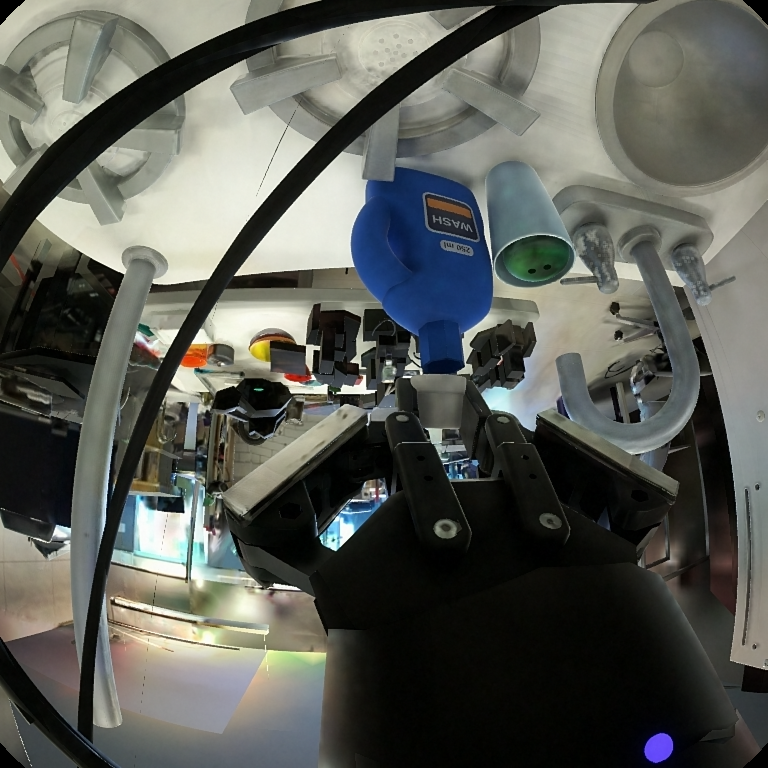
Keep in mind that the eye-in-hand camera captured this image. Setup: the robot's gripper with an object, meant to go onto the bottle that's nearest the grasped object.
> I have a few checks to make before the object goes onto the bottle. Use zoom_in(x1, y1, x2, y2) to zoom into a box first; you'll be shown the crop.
zoom_in(370, 330, 500, 460)
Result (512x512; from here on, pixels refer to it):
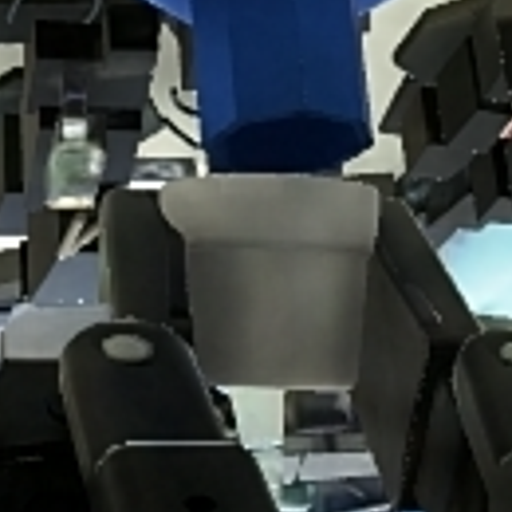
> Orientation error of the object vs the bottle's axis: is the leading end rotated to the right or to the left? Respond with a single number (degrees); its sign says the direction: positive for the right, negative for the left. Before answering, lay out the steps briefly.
Leading end at [269, 188]
20 mm back along its center line: [264, 362]
If it were straight, that would be at [281, 356]
The difference has a component of 17.9 px to the left
At about 8.84 px/mm, that's 17.9 / 8.84 = 2.0 mm
Its back end leans asin(2.0 / 20) = 6° that way, so its leading end points to the right
So: 6
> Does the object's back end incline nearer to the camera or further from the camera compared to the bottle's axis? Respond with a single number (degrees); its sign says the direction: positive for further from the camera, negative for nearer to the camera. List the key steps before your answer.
If it were straight, the object would be seen about 69° from end-on
It's seen about 82° from end-on
Its back end leans 82 - 69 = 13° further from the camera, so its leading end points nearer to the camera
So: 13
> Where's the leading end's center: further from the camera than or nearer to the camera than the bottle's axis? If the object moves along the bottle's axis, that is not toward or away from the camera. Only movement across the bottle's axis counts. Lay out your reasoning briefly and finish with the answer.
Leading end at [269, 188], bottle at [288, 145]
Gap along the axis ≈ 3.4 mm
Pushed straight on, it lands at [267, 160]
Its miss has a component of 13.3 px further from the camera
Scale that way ≈ 3.27 px/mm
Offset = 13.3 / 3.27 = 4.1 mm
So: further
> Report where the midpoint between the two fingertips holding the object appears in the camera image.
[251, 262]
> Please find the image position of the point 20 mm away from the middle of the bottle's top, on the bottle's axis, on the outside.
[302, 315]
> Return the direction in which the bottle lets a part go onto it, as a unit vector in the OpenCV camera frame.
[-0.02, -0.94, 0.34]
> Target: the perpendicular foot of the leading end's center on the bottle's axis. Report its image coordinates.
[290, 173]
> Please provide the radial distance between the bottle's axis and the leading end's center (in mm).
4.8 mm
